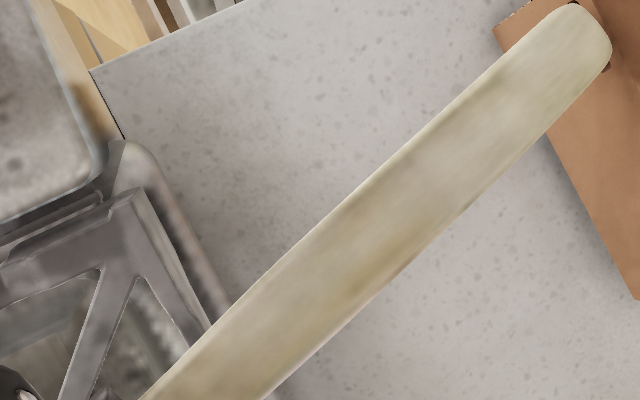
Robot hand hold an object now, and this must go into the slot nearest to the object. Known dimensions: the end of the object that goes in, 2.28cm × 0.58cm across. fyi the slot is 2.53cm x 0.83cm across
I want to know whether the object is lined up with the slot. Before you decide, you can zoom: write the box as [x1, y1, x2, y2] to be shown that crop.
[250, 0, 640, 390]
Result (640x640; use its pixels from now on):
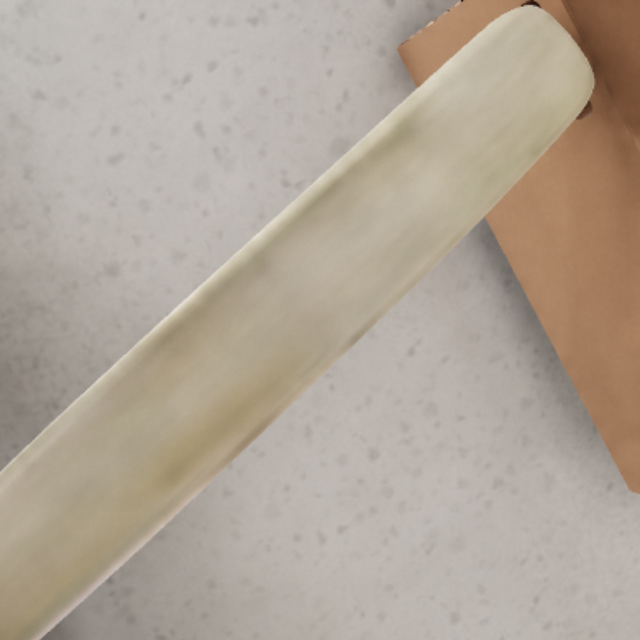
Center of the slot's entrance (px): [554, 60]
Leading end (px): [564, 39]
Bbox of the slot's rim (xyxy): [518, 0, 592, 119]
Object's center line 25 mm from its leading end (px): [476, 124]
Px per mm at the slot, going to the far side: 3.0
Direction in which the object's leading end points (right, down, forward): [0.72, -0.66, 0.23]
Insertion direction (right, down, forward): [0.87, -0.49, 0.07]
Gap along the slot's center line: 6 mm
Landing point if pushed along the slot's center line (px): [594, 22]
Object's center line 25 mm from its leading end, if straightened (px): [446, 105]

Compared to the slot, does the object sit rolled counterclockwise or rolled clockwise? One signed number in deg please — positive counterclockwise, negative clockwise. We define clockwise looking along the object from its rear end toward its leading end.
1

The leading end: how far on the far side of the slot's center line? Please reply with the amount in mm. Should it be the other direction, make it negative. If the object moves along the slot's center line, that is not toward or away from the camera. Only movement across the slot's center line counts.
-16

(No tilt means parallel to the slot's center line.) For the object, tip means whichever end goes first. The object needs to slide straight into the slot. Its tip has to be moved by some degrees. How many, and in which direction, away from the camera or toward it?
10 degrees, toward the camera.

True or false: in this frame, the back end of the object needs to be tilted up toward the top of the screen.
True

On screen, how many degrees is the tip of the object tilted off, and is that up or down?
13°, up
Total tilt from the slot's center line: 16 degrees
